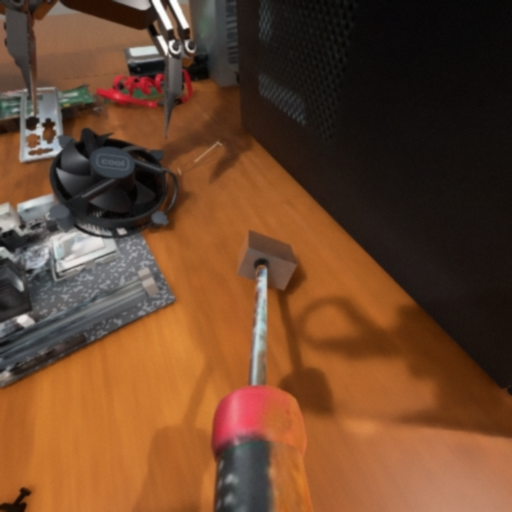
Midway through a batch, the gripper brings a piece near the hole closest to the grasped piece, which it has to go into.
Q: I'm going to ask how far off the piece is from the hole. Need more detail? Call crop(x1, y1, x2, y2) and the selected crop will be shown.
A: crop(220, 210, 320, 310)
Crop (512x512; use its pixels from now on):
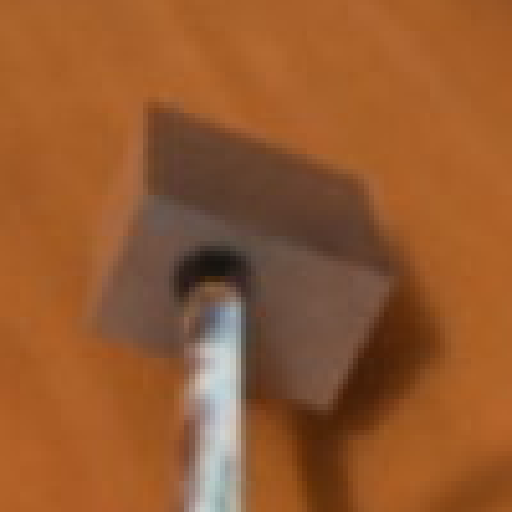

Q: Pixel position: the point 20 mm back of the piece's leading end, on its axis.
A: (218, 389)

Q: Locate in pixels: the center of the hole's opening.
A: (213, 281)

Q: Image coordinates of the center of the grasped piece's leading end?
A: (213, 297)

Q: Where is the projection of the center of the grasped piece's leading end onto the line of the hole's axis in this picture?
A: (214, 294)

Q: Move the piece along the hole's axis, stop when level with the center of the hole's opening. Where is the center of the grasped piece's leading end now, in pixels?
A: (212, 284)

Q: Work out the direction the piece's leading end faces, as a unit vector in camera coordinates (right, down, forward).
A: [-0.01, -0.49, 0.87]

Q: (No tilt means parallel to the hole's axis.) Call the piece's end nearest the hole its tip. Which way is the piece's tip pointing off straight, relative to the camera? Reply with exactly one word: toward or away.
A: toward

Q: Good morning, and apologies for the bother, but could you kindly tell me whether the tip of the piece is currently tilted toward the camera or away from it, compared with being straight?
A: Toward
